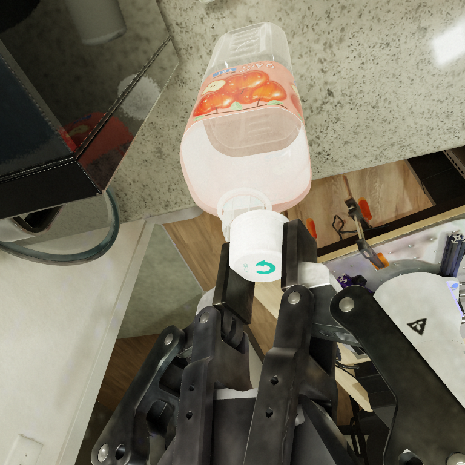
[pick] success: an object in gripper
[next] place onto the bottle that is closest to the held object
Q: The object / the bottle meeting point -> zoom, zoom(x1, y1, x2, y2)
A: zoom(180, 150, 340, 310)
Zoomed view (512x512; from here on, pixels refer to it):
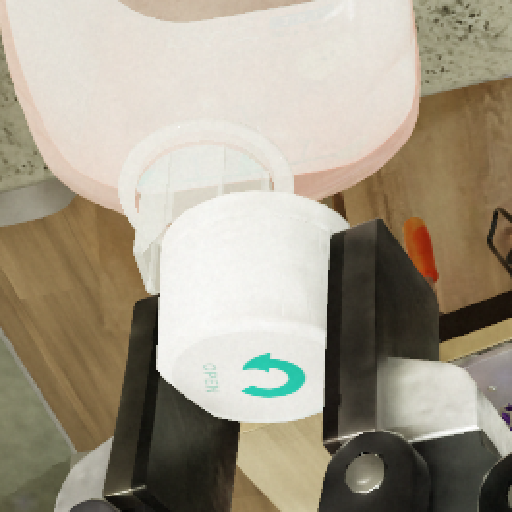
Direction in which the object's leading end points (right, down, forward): [0.06, -0.80, 0.59]

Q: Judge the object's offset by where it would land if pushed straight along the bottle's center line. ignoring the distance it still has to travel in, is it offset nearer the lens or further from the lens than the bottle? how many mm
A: nearer the lens, 10.7 mm

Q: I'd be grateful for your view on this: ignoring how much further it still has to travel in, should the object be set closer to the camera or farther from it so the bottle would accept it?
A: farther
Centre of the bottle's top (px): (207, 264)
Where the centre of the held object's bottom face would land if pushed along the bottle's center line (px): (258, 218)

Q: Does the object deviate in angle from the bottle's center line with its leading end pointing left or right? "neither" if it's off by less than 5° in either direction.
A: neither
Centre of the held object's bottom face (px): (258, 252)
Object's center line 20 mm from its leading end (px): (256, 360)

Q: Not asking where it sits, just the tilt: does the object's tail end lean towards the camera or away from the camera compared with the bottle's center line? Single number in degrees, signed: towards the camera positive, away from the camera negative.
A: -10.0
